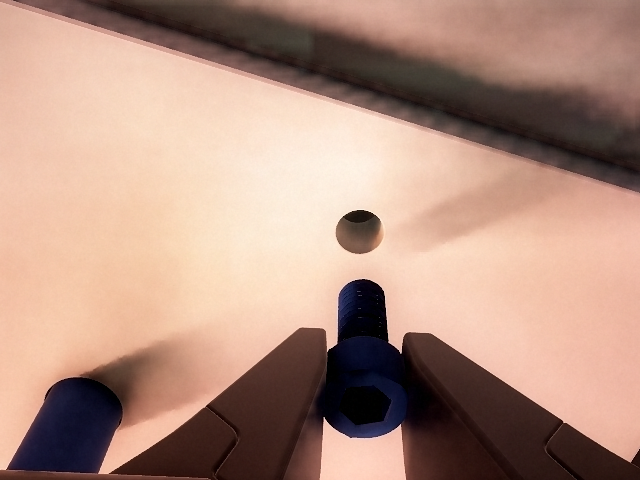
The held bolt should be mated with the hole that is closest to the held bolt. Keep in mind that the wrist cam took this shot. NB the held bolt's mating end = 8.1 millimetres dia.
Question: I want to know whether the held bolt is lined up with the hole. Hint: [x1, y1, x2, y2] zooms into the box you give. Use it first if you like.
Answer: [200, 110, 500, 410]
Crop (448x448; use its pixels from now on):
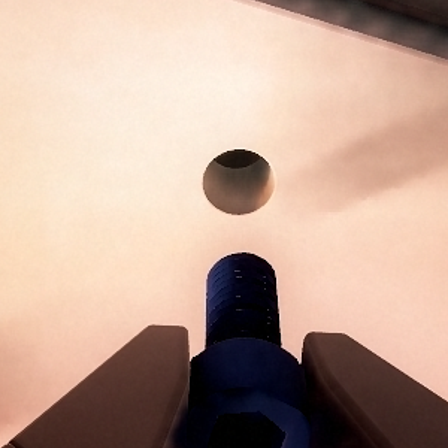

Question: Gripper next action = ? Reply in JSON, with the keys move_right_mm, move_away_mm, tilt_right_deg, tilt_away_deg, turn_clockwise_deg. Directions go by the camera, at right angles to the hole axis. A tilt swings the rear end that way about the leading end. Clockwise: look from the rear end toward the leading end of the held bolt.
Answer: {"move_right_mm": 0.4, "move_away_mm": -5.4, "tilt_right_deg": 1, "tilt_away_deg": -1, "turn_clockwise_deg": 0}

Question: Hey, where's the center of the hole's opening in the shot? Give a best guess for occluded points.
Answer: (238, 182)

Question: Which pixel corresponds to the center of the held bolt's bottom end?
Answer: (241, 279)

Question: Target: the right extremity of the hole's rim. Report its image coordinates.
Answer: (274, 180)

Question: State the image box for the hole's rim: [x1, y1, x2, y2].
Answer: [203, 150, 274, 214]

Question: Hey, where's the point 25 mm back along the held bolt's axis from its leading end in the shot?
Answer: (245, 418)

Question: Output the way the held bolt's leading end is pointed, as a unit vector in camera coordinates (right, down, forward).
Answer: [0.03, -0.46, 0.89]

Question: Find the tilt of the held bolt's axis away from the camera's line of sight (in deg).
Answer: 32 deg

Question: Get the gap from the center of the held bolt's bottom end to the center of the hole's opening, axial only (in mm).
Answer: 14.6 mm

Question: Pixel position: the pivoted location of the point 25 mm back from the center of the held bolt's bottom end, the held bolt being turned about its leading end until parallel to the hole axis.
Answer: (248, 413)

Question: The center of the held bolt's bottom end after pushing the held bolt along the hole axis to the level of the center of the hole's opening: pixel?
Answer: (238, 220)
